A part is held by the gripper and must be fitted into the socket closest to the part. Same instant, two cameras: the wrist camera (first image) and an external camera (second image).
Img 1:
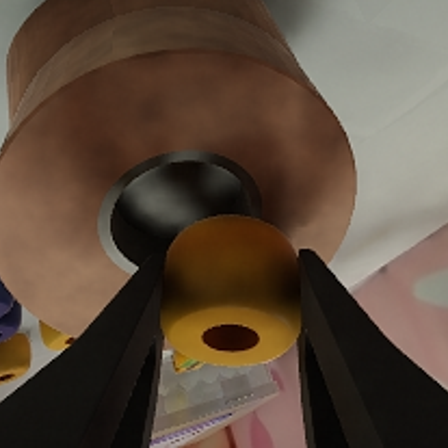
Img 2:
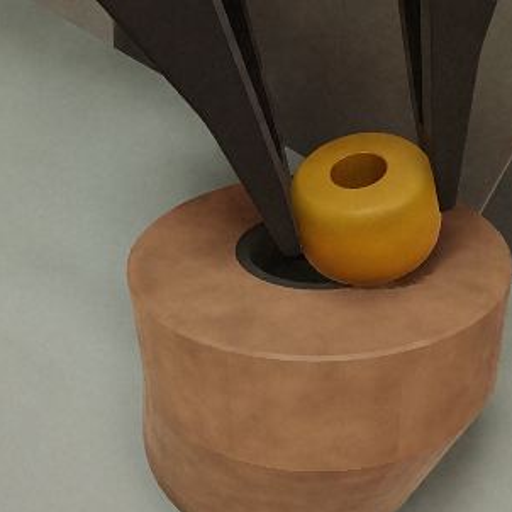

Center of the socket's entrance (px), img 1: (182, 220)
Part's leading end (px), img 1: (232, 247)
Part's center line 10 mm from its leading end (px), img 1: (231, 293)
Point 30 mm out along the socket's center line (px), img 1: (199, 352)
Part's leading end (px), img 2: (372, 244)
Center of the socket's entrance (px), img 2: (319, 246)
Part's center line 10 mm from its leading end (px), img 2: (364, 205)
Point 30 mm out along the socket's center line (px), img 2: (318, 104)
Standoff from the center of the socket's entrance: 3.4 mm
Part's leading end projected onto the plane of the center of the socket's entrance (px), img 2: (371, 258)
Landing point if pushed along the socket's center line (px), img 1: (229, 236)
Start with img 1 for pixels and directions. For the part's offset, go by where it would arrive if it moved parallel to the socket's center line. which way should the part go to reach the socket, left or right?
left
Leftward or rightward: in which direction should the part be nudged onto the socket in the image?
Leftward
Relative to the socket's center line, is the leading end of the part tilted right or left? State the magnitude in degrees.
13 degrees right
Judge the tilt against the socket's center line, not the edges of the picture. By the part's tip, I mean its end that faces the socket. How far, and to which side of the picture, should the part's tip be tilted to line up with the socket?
13° to the left
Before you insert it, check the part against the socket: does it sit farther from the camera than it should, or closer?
Farther
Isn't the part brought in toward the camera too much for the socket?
No
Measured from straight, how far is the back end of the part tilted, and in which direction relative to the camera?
12°, away from the camera
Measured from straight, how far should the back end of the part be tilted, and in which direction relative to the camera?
12°, toward the camera
